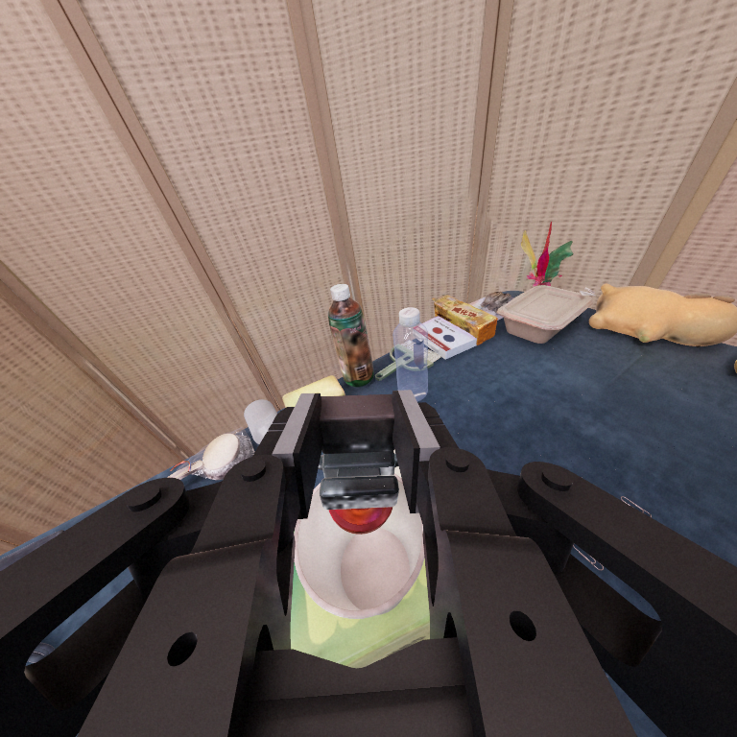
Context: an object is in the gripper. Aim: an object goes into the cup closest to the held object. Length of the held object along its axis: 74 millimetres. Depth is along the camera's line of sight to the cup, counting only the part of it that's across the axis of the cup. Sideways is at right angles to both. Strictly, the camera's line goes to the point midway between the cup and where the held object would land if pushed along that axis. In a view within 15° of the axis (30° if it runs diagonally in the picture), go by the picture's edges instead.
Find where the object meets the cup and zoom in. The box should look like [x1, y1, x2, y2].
[210, 340, 540, 670]
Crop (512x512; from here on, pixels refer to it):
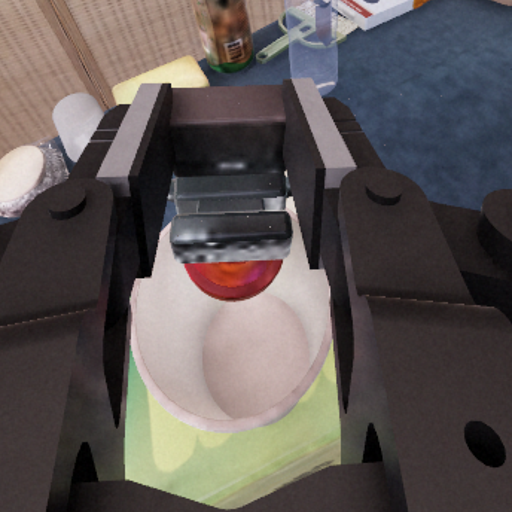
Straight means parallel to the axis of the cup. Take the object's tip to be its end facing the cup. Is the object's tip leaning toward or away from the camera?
It's leaning away from the camera.
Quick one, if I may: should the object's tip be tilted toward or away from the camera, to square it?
Toward
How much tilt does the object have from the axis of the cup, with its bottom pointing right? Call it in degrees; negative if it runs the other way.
-7
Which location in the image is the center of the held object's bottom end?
(233, 245)
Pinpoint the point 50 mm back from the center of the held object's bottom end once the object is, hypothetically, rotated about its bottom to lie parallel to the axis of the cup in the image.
(205, 168)
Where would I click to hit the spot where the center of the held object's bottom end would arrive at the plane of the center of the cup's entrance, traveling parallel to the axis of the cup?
(237, 256)
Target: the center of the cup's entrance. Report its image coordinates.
(231, 288)
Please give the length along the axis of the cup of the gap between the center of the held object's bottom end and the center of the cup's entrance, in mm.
9.4 mm
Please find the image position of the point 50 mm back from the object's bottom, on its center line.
(230, 168)
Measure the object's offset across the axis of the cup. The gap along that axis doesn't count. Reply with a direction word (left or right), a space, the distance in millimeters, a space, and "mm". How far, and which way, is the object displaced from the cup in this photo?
right 6.5 mm
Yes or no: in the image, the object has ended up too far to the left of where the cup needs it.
No
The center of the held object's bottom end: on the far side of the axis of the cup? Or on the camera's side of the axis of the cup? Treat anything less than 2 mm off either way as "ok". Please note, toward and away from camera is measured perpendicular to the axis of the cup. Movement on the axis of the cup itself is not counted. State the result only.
far side
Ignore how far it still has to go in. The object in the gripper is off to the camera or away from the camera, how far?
Away from the camera, 8.9 mm.
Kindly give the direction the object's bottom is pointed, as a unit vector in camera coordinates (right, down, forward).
[0.00, 0.76, 0.64]
